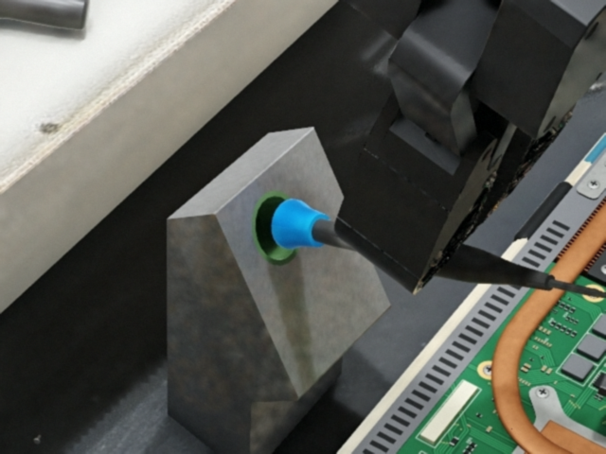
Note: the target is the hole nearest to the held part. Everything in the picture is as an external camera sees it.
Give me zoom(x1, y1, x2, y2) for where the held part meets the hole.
zoom(220, 160, 370, 310)
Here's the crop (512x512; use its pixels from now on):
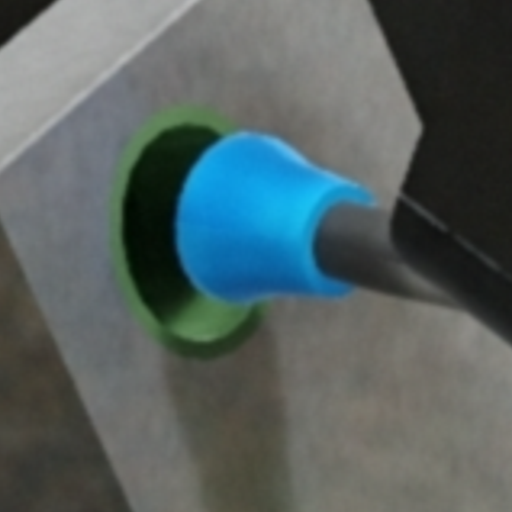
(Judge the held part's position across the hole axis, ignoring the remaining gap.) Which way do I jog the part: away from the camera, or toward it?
away
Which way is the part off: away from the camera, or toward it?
toward
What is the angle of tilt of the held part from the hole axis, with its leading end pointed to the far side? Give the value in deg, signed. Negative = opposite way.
3.9
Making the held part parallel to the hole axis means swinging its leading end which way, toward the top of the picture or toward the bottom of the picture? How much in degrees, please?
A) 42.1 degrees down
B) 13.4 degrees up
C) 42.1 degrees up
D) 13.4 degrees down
D
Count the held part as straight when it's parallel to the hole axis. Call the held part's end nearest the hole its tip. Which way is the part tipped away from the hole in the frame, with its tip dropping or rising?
rising
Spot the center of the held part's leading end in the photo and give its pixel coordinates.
(228, 214)
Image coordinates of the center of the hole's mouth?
(195, 232)
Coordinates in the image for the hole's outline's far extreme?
(268, 224)
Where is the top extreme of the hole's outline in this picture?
(184, 123)
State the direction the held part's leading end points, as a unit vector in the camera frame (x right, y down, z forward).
[-0.70, -0.16, 0.69]
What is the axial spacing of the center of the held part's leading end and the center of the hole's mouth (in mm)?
4.9
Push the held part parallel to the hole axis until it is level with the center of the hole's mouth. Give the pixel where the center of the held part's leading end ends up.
(185, 219)
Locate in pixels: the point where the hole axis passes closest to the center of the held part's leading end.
(238, 227)
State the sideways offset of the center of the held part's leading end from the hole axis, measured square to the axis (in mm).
1.6
